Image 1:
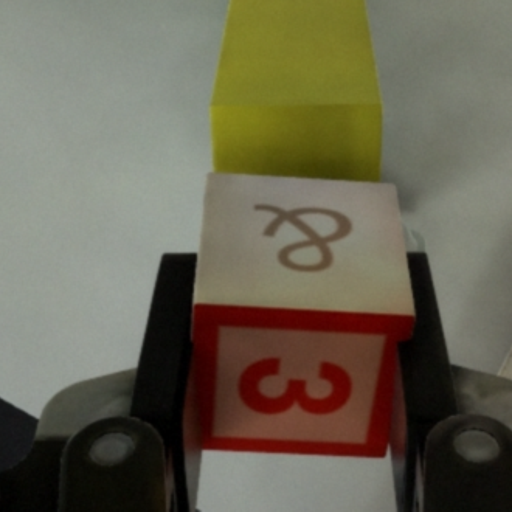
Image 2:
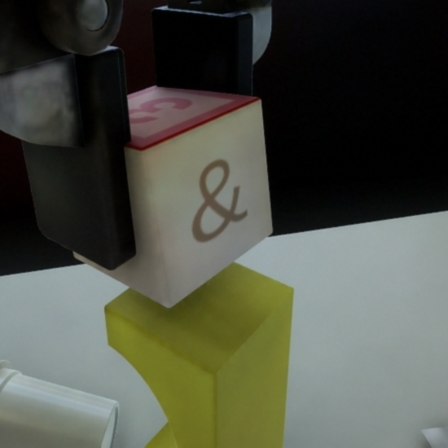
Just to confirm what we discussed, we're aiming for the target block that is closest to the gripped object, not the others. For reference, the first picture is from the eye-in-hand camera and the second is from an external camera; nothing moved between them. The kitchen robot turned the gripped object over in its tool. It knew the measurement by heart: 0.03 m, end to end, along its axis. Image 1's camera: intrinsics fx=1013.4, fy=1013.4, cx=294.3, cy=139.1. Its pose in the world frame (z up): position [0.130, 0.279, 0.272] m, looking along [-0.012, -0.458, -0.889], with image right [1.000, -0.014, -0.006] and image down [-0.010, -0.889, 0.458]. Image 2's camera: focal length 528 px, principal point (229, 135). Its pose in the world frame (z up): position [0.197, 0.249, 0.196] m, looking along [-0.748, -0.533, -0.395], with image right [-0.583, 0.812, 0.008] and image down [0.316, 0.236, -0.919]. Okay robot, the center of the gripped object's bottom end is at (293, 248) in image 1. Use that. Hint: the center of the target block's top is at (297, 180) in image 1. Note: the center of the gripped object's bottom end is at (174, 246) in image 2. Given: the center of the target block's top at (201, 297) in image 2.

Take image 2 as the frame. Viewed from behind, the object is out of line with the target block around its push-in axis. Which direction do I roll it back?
Counterclockwise
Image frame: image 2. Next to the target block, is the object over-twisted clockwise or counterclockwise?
clockwise
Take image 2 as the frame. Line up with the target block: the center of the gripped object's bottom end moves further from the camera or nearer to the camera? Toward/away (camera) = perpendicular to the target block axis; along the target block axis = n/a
Nearer
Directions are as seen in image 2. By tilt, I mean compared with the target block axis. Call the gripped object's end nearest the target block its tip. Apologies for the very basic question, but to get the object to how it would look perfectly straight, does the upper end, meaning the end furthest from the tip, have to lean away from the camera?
No
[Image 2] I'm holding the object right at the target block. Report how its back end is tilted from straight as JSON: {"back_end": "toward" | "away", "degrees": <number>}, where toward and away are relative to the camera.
{"back_end": "away", "degrees": 4}
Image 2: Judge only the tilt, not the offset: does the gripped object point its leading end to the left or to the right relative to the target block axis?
Right
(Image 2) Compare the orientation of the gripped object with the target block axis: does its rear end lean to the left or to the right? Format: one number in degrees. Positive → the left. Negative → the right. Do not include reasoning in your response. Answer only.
6
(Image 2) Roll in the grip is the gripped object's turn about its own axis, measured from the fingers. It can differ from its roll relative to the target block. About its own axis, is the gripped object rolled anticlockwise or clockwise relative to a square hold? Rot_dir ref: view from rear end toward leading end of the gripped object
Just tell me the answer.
Clockwise
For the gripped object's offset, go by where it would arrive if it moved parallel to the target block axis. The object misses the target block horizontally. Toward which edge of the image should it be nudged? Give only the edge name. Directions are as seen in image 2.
right
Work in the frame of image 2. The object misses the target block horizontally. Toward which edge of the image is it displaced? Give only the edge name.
left
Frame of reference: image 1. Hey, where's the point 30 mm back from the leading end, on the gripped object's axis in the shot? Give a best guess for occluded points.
(295, 387)
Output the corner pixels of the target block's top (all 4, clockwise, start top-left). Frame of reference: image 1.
(207, 105), (383, 103), (379, 251), (216, 252)
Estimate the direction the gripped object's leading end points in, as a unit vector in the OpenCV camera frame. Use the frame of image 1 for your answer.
[-0.01, -0.57, 0.82]
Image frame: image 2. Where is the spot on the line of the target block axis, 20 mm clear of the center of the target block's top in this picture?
(200, 214)
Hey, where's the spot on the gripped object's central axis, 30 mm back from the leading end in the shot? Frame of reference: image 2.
(152, 110)
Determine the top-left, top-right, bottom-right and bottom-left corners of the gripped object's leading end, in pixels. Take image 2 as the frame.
(73, 258), (177, 200), (274, 233), (169, 311)
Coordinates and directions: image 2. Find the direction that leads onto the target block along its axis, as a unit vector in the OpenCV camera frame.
[-0.01, 0.92, 0.39]
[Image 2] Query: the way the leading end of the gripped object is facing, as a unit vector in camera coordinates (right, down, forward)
[0.11, 0.94, 0.33]
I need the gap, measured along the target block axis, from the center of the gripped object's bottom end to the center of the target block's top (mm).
9.2 mm
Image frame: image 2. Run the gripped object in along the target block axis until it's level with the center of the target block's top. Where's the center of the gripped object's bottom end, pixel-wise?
(175, 281)
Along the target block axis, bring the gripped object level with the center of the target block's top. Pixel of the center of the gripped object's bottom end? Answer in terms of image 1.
(293, 219)
